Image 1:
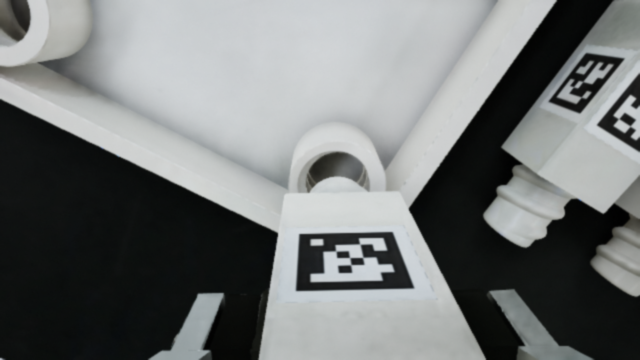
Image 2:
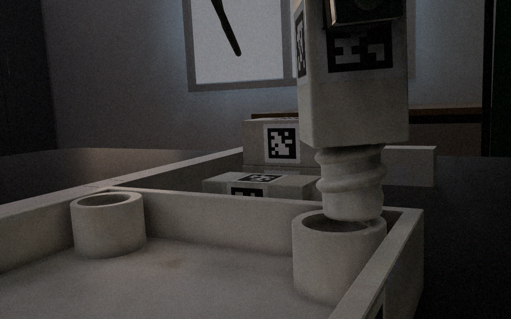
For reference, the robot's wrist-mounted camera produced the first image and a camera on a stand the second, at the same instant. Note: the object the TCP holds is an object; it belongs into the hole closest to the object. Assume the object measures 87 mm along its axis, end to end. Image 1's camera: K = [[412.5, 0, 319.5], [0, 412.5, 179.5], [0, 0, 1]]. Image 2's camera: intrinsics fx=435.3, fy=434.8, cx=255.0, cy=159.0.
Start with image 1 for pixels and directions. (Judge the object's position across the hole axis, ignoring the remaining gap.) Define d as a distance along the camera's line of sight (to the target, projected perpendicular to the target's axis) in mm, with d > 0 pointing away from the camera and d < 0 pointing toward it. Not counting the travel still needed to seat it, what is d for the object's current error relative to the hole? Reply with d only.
5.9
